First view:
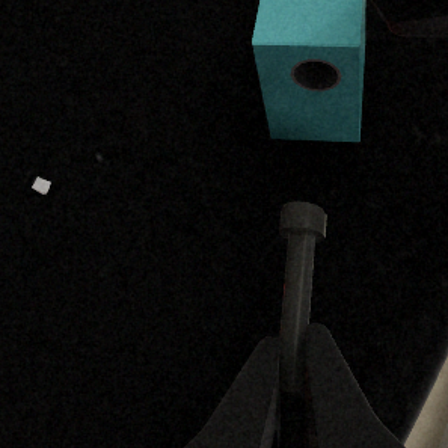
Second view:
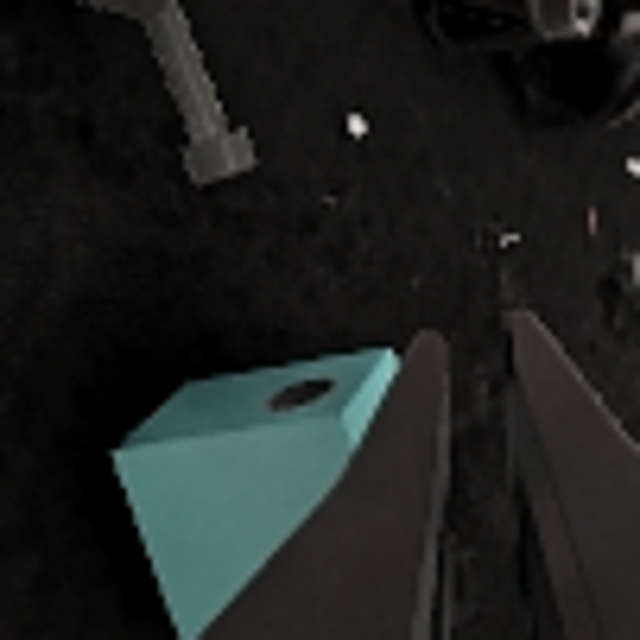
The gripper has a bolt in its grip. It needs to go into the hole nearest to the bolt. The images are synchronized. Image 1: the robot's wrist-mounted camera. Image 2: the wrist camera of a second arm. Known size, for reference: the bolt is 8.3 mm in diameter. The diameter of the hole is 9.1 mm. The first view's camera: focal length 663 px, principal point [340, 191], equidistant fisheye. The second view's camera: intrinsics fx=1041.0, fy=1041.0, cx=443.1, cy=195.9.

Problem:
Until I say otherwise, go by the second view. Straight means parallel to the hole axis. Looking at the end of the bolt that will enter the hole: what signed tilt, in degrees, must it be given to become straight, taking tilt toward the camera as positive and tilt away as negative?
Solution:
-3°
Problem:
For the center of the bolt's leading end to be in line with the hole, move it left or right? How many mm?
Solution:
right, 0.4 mm
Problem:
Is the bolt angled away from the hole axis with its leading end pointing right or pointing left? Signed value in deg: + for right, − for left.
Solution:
4
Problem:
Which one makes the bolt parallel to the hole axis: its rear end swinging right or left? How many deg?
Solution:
right, 4 deg
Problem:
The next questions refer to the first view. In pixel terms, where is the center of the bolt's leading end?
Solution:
[304, 208]
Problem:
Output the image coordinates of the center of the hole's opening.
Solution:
[315, 75]
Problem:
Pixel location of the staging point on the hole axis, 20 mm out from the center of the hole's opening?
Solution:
[307, 158]
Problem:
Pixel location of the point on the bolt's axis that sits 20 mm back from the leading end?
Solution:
[294, 317]
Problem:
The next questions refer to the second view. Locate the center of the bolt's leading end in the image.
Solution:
[227, 176]
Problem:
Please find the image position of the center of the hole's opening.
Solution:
[301, 393]
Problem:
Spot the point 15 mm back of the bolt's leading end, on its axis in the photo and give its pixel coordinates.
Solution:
[182, 64]
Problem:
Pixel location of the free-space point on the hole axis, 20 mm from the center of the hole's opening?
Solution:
[255, 252]
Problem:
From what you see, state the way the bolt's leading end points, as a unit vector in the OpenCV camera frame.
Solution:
[0.34, 0.93, 0.15]
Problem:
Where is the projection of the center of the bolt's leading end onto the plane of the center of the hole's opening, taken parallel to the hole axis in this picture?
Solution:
[298, 395]
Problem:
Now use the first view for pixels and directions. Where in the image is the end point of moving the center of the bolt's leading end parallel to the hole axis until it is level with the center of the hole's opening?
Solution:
[317, 76]
